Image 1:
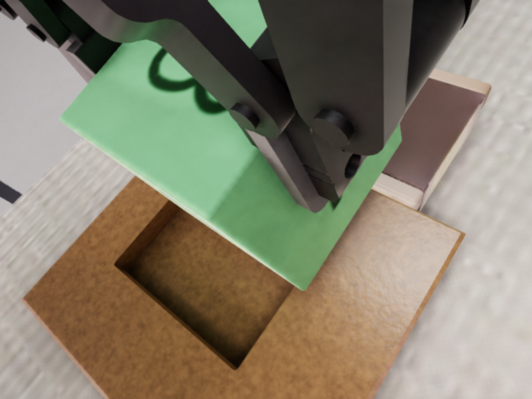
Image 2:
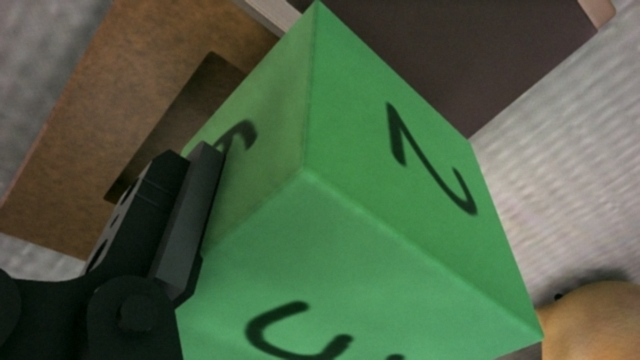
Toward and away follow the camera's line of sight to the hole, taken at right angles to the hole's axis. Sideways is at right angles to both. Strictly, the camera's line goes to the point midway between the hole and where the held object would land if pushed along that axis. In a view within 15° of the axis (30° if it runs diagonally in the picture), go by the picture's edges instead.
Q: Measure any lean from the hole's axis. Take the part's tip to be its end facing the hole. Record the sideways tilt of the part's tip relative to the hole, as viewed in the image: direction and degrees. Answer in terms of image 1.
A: Right, 9°

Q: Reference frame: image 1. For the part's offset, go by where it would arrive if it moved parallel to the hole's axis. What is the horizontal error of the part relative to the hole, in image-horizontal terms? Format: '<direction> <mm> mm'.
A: right 33.2 mm

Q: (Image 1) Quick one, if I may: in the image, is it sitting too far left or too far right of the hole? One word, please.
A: right

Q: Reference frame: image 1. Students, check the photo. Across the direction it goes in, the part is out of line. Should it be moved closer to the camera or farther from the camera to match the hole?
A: Closer
